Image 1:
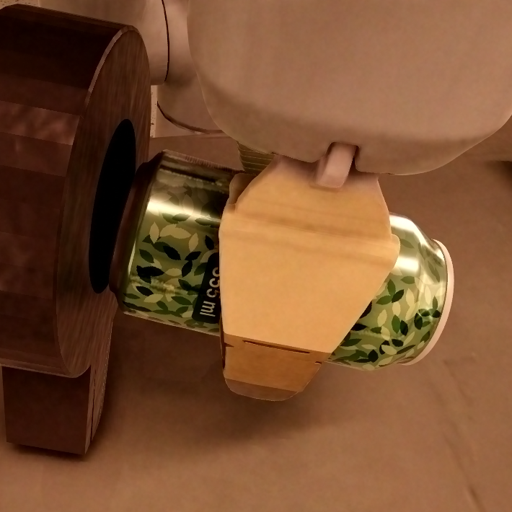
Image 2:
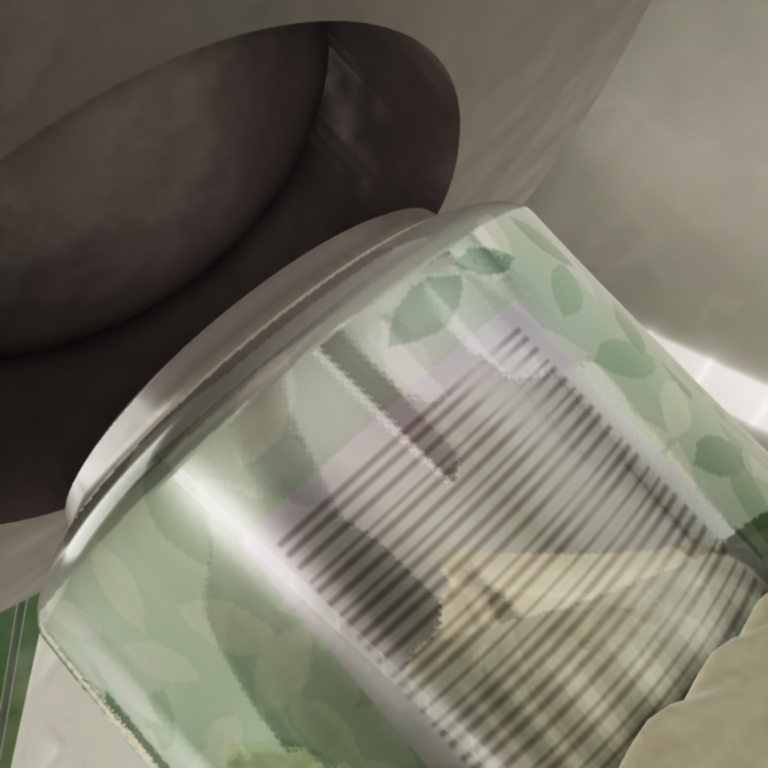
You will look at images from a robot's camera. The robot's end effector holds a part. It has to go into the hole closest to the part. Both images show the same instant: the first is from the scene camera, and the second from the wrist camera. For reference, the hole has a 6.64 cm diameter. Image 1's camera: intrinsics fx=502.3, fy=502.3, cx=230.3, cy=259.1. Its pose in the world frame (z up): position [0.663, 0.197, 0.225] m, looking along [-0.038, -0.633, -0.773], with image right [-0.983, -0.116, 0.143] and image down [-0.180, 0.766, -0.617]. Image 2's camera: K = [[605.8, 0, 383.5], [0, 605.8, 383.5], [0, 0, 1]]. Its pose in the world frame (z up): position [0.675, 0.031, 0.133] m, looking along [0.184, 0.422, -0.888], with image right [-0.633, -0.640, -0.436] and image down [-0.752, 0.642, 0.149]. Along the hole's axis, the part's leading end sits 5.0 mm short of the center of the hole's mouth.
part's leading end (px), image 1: [126, 226]
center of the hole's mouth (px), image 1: [115, 208]
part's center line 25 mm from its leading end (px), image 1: [189, 242]
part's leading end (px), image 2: [269, 371]
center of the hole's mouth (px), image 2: [224, 324]
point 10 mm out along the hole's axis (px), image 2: [280, 395]
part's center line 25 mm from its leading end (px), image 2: [414, 535]
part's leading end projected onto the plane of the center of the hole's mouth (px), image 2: [244, 339]
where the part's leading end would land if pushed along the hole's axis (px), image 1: [113, 224]

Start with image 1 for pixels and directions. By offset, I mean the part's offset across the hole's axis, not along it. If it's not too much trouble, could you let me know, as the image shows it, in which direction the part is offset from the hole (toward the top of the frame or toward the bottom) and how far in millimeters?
Toward the bottom of the frame, 6.3 mm

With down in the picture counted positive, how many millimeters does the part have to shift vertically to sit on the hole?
-6.3 mm

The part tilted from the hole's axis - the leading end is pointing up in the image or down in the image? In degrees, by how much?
4 deg up

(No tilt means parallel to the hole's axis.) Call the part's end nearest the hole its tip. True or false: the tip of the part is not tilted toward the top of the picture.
False

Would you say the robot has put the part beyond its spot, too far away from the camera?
Yes

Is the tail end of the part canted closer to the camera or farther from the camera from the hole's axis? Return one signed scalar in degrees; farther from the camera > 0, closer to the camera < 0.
+4

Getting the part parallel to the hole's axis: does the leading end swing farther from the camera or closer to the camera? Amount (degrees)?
4 deg farther

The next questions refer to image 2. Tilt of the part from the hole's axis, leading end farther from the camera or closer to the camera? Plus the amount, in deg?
5 deg closer

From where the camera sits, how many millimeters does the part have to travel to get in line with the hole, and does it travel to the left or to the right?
0.7 mm, to the left

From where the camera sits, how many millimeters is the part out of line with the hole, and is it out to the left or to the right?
0.7 mm, to the right

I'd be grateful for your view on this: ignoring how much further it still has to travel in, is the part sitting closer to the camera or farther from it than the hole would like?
farther
